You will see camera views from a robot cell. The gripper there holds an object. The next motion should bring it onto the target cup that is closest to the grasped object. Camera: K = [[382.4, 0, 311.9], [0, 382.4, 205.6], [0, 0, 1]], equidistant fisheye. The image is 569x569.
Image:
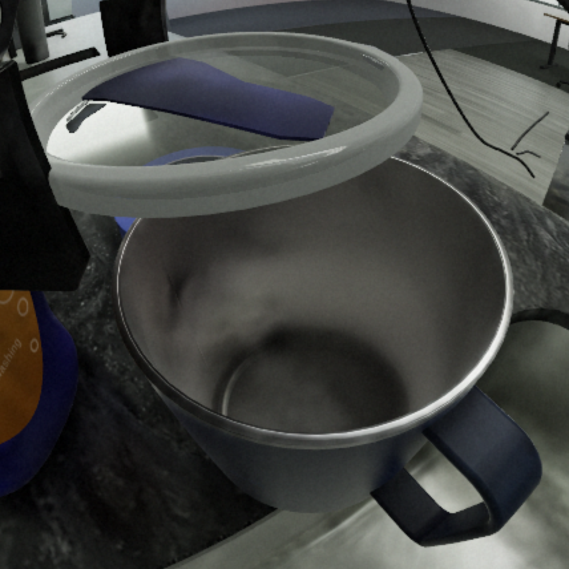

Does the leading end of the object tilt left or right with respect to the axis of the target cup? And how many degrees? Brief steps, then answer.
Leading end at (209, 96)
10 mm back along its center line: (205, 56)
If it were straight, that would be at (205, 56)
The difference has a component of 0.3 px right
At about 4.33 px/mm, that's 0.3 / 4.33 = 0.1 mm
Its top leans asin(0.1 / 10) = 1° that way, so its leading end points left
So: 1° left
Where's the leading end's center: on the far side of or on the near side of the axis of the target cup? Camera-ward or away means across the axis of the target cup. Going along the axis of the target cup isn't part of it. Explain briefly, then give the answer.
Leading end at (209, 96), target cup at (313, 238)
Gap along the axis ≈ 23.4 mm
Pushed straight on, it lands at (220, 178)
Its miss has a component of 67.1 px to the far side
Scale that way ≈ 2.49 px/mm
Offset = 67.1 / 2.49 = 26.9 mm
So: Far side
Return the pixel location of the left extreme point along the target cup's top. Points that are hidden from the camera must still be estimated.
(113, 255)
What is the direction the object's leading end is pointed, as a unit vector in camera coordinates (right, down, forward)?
[-0.01, 0.80, 0.60]
